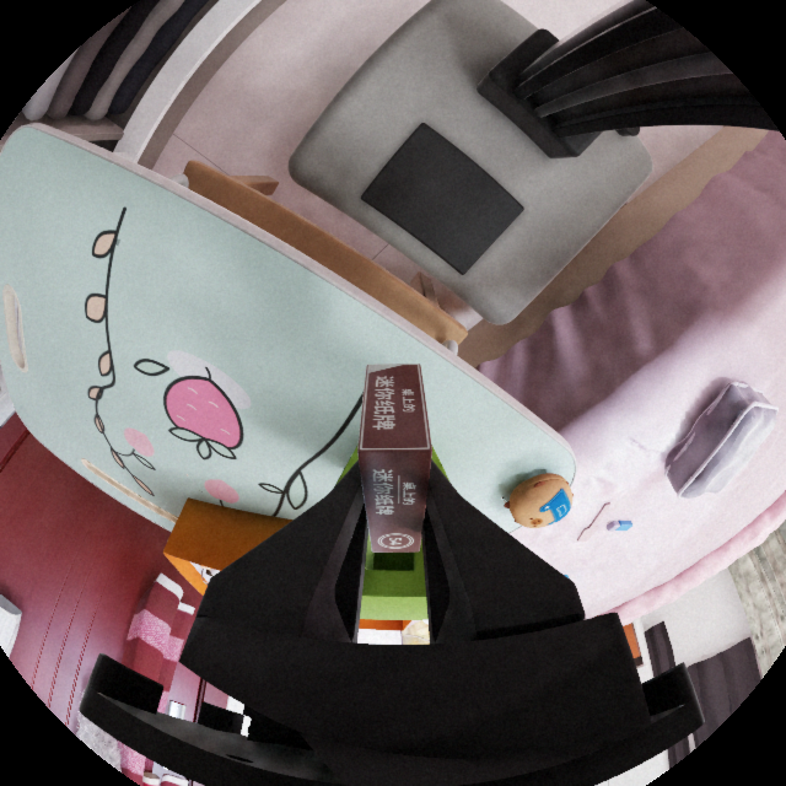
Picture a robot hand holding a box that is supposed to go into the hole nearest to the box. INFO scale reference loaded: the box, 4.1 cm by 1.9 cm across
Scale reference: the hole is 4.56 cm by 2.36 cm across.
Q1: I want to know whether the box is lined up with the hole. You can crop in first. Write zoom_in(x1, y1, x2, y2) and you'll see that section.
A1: zoom_in(270, 400, 550, 680)
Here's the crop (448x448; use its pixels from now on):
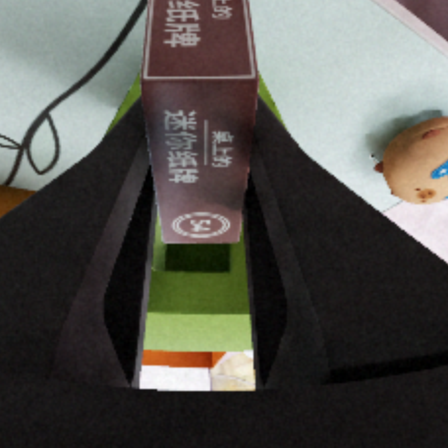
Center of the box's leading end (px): (200,176)
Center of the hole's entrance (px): (194,207)
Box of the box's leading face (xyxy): [162, 117, 239, 244]
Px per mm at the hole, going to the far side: 2.7
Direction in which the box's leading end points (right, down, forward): [0.01, 0.79, 0.61]
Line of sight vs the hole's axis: 30 deg
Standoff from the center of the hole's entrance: 26 mm
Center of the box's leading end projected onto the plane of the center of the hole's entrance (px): (202,220)
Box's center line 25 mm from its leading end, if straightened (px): (197,119)
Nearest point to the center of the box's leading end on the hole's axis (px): (191,161)
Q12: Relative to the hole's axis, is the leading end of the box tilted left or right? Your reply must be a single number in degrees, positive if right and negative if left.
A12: -1
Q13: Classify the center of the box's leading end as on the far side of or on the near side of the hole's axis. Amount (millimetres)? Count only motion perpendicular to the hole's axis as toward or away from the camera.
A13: 5 mm to the near side
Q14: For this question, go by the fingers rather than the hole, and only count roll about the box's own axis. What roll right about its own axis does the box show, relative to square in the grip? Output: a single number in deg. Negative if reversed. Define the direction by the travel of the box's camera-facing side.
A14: +1
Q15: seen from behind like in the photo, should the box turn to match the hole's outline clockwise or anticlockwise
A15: clockwise
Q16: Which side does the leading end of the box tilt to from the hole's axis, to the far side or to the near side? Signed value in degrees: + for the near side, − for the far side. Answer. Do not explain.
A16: -1
